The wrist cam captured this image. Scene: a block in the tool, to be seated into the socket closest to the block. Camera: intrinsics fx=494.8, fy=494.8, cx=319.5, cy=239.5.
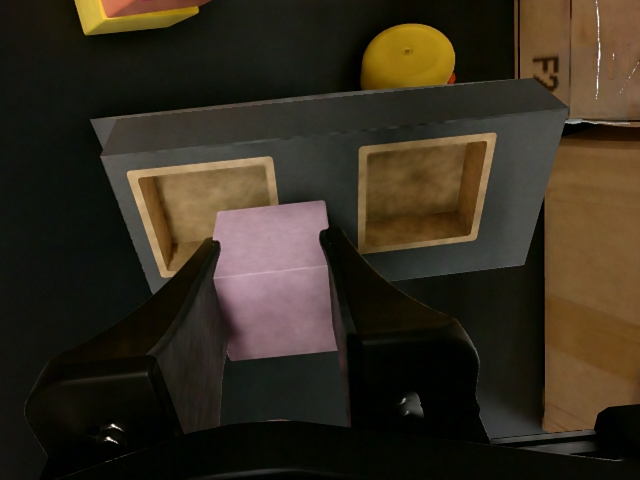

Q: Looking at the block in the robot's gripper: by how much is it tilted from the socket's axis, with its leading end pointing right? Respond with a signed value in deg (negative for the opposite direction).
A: +3
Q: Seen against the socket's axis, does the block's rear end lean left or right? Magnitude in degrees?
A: 3 deg left
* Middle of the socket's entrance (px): [212, 221]
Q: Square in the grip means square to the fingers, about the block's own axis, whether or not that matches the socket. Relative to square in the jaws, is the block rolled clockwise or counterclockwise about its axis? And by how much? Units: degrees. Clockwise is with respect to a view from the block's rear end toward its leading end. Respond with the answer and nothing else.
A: 1 deg counterclockwise
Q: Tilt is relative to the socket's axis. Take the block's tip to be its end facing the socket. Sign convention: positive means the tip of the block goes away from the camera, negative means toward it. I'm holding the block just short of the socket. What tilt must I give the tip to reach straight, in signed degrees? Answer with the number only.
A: -2
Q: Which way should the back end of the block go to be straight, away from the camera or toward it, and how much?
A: Away from the camera, 2 degrees.
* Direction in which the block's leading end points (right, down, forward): [-0.07, -0.60, 0.80]
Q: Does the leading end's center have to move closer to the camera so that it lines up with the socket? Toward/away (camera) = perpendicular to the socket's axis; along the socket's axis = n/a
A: Yes
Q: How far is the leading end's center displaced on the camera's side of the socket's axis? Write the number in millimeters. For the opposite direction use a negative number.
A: -9.4
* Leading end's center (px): [278, 247]
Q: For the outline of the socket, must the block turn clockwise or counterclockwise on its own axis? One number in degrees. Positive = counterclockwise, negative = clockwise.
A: -2
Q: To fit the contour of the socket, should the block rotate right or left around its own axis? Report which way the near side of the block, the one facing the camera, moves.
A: Right
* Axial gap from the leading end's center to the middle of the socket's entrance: 2.1 mm
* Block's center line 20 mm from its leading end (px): [277, 287]
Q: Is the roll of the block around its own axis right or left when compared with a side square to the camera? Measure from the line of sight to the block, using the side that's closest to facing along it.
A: Left
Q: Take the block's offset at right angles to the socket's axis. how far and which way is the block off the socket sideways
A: 21.4 mm right
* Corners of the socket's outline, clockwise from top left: [135, 177], [264, 164], [278, 258], [167, 271]
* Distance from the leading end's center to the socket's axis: 23.4 mm
